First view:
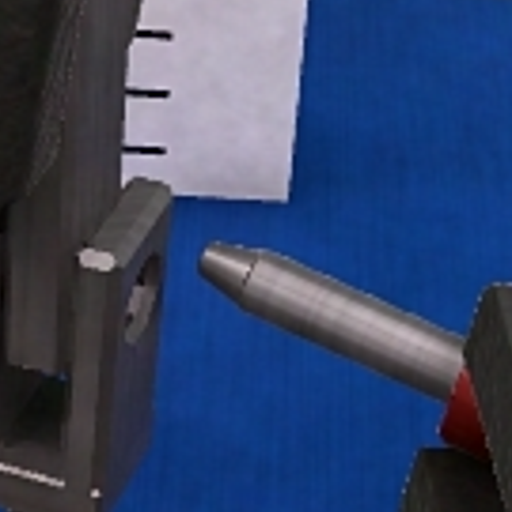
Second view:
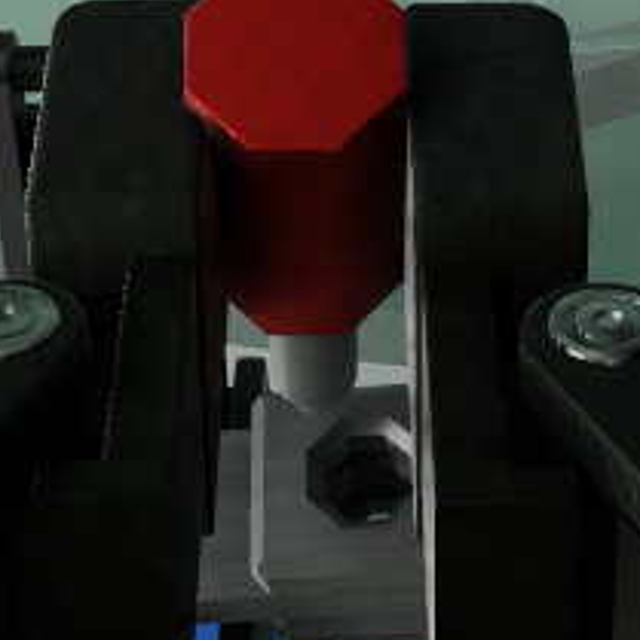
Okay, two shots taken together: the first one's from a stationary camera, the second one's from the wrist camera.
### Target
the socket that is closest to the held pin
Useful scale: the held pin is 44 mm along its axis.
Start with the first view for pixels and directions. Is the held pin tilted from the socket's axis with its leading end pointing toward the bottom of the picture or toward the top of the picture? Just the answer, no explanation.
Up

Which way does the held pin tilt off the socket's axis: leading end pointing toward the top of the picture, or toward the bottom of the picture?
Up

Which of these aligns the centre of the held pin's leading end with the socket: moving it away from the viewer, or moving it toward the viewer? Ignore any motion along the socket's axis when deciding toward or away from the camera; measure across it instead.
Toward

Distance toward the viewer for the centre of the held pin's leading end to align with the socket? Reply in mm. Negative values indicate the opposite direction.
1.4
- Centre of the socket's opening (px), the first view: (141, 296)
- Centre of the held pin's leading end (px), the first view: (203, 256)
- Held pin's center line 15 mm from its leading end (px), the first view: (384, 339)
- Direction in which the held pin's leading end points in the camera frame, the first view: [-0.90, -0.40, 0.16]
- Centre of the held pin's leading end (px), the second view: (316, 394)
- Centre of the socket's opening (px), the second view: (364, 471)
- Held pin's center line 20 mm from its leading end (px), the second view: (308, 260)
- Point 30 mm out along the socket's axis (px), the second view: (290, 220)
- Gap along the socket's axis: 3.3 mm
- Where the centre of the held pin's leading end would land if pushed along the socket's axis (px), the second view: (323, 418)
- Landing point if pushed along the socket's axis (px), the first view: (161, 245)

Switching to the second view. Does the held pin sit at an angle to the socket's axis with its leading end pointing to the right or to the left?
Left

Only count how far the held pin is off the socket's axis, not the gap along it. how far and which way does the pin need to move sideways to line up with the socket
1.4 mm right

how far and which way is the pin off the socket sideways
1.4 mm left
